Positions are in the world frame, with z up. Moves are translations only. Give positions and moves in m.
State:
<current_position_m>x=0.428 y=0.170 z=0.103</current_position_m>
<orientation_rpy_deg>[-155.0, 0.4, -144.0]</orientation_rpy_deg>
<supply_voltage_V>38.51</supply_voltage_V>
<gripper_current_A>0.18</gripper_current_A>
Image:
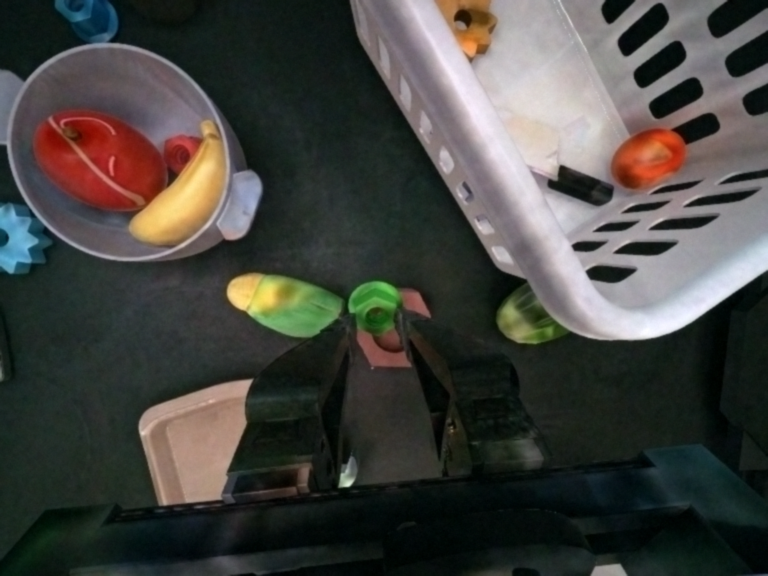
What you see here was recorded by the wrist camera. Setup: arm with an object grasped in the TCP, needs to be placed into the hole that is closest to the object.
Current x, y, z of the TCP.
x=0.428 y=0.170 z=0.103
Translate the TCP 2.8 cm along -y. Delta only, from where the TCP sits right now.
x=0.000 y=-0.028 z=0.000
